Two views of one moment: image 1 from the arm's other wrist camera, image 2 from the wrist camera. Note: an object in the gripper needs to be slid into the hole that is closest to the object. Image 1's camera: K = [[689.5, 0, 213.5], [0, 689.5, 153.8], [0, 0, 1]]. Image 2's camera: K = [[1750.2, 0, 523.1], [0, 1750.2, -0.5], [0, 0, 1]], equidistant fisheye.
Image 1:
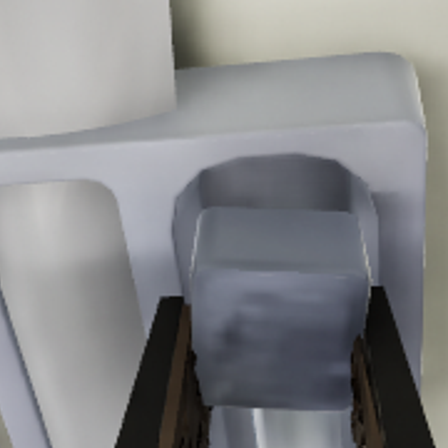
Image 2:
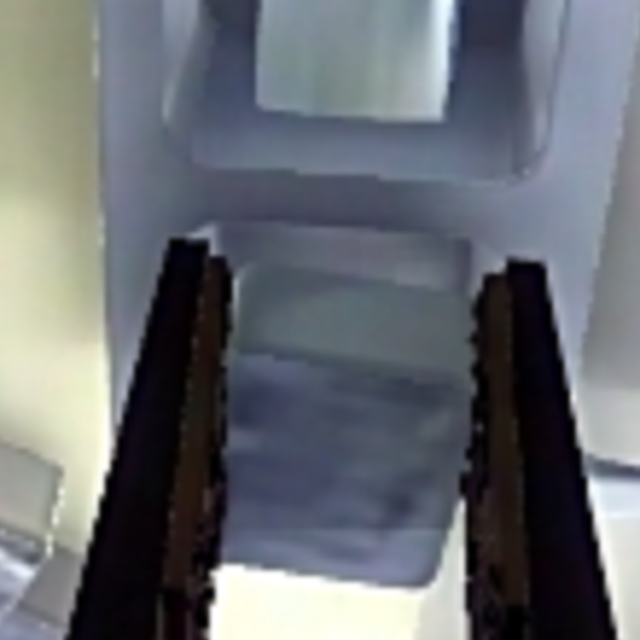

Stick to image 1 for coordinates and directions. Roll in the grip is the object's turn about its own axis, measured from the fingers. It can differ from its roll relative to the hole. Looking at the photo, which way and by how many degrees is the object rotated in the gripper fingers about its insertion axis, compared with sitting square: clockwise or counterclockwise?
clockwise, 7°
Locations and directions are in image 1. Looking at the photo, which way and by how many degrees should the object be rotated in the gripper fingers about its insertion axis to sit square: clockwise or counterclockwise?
counterclockwise, 7°
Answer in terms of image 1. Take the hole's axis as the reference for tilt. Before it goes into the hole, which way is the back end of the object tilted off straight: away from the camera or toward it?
The back end is tilted 4° away from the camera.
